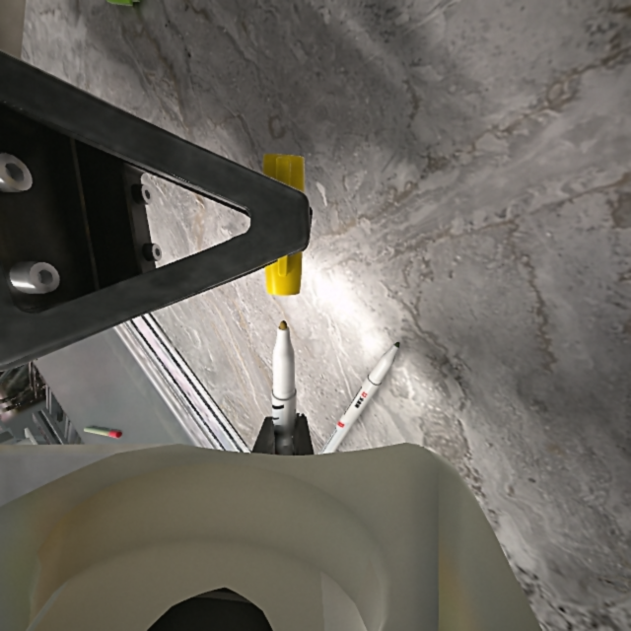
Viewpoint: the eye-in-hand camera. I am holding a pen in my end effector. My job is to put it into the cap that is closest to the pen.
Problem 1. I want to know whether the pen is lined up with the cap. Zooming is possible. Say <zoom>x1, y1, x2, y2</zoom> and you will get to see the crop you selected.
<zoom>210, 270, 340, 400</zoom>
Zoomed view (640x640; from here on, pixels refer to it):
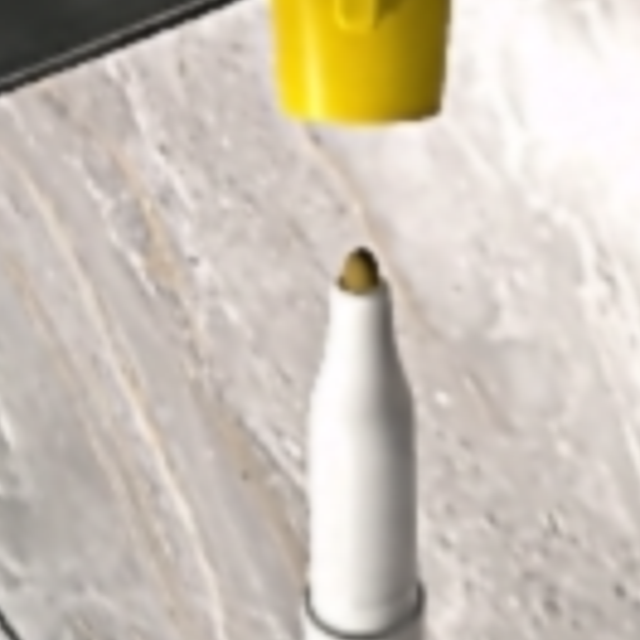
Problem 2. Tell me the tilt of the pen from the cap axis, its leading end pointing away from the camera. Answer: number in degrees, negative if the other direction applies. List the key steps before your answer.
Leading end at [361, 248]
30 mm back along its center line: [364, 574]
If it were straight, that would be at [360, 626]
The difference has a component of 44.8 px away from the camera
At about 7.07 px/mm, that's 44.8 / 7.07 = 6.3 mm
Its tail end leans asin(6.3 / 30) = 12° that way, so its leading end points toward the camera
So: -12
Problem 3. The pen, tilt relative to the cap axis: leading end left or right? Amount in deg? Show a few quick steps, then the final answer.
Leading end at [361, 248]
30 mm back along its center line: [364, 574]
If it were straight, that would be at [360, 626]
The difference has a component of 3.7 px right
At about 12.83 px/mm, that's 3.7 / 12.83 = 0.3 mm
Its tail end leans asin(0.3 / 30) = 1° that way, so its leading end points left
So: 1° left
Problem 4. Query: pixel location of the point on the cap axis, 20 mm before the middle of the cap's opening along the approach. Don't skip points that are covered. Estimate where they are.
[361, 385]
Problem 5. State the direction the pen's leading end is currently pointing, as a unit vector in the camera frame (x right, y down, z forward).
[0.05, -0.89, -0.46]
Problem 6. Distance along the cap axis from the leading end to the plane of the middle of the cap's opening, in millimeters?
9.8 mm
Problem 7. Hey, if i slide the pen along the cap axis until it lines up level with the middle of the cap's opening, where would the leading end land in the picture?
[361, 110]
